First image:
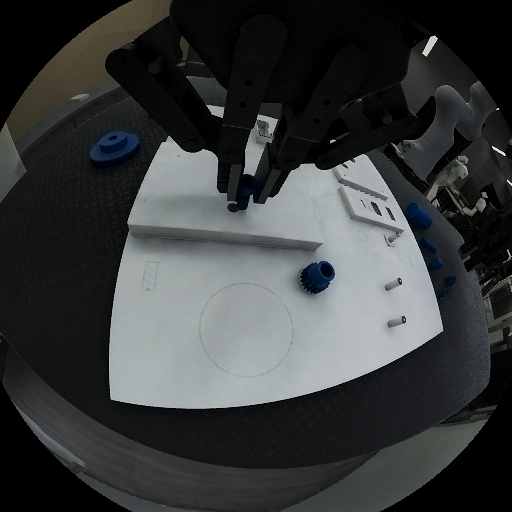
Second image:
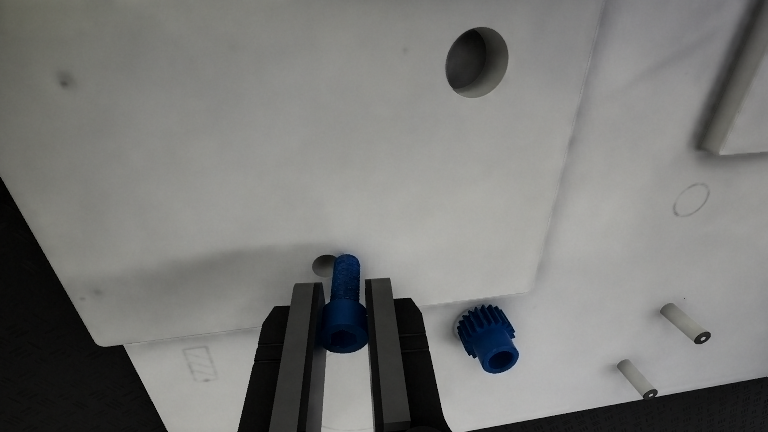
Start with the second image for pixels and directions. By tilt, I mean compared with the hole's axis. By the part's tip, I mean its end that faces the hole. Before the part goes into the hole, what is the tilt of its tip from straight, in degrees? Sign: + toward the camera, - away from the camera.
+7°
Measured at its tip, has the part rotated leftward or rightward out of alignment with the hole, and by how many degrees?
Rightward, 7°
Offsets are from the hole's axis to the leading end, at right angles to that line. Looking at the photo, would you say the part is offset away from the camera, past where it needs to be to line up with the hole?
No
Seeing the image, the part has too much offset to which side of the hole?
The right
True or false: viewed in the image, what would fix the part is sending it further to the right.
False
